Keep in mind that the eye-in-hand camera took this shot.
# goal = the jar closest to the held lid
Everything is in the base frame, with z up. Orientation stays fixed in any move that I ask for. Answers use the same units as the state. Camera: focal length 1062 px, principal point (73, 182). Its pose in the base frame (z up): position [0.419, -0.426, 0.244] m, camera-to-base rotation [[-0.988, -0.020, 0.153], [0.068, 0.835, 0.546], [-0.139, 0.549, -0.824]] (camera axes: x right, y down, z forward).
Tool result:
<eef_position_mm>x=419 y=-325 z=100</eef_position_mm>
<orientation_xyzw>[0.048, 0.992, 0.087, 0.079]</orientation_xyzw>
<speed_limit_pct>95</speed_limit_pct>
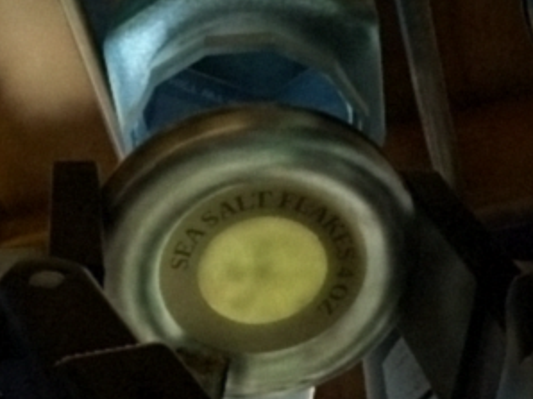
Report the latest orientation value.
[0.048, 0.992, 0.087, 0.079]

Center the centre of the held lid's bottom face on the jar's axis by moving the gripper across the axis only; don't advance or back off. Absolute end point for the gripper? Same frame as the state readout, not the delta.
x=419 y=-325 z=100

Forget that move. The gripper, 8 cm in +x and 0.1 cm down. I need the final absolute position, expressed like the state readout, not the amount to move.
x=499 y=-325 z=99
